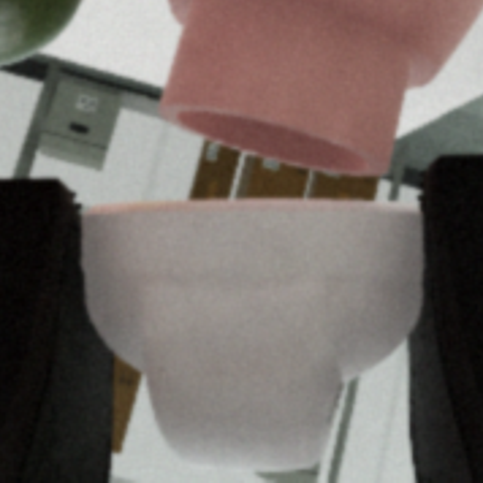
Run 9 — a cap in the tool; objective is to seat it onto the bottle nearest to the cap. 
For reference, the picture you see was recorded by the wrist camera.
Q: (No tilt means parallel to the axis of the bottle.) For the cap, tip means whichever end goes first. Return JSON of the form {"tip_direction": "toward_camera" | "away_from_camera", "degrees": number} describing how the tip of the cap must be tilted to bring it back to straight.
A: {"tip_direction": "away_from_camera", "degrees": 4}
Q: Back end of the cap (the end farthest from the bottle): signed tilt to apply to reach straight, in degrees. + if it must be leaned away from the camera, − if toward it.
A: -4°
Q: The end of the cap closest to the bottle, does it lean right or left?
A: It leans left.
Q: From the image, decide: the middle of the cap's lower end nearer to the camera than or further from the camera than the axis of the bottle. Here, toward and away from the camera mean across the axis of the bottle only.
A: Further
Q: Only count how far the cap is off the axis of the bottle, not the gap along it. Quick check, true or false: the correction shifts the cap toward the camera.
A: True
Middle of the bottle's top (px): (272, 142)
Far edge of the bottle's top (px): (268, 159)
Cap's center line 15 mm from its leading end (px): (255, 404)
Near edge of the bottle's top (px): (278, 121)
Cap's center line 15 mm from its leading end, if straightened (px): (207, 399)
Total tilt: 15 deg
